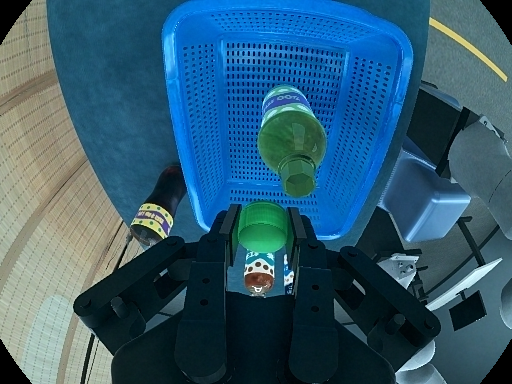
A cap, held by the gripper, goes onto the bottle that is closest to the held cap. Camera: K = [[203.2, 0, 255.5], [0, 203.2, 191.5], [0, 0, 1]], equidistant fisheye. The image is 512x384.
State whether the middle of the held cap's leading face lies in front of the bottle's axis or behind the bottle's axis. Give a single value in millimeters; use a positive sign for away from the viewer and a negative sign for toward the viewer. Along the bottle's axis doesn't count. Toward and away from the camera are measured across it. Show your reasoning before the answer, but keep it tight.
Leading end at (263, 217), bottle at (299, 185)
Gap along the axis ≈ 24.0 mm
Pushed straight on, it lands at (264, 192)
Its miss has a component of 5.7 px away from the viewer
Scale that way ≈ 1.05 px/mm
Offset = 5.7 / 1.05 = 5.4 mm
=> 5.4
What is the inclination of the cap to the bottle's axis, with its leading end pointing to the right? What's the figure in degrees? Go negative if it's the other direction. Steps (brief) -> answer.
Leading end at (263, 217)
10 mm back along its center line: (262, 229)
If it were straight, that would be at (263, 230)
The difference has a component of 0.0 px to the left
At about 1.63 px/mm, that's 0.0 / 1.63 = 0.0 mm
Its back end leans asin(0.0 / 10) = 0° that way
=> 0
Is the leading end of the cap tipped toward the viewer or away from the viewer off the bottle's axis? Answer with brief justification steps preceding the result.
If it were straight, the cap would be seen about 49° from end-on
It's seen about 46° from end-on
Its back end leans 49 - 46 = 3° toward the viewer, so its leading end points away from the viewer
=> away
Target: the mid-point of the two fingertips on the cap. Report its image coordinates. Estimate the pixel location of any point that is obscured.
(263, 223)
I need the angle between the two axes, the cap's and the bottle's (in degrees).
4
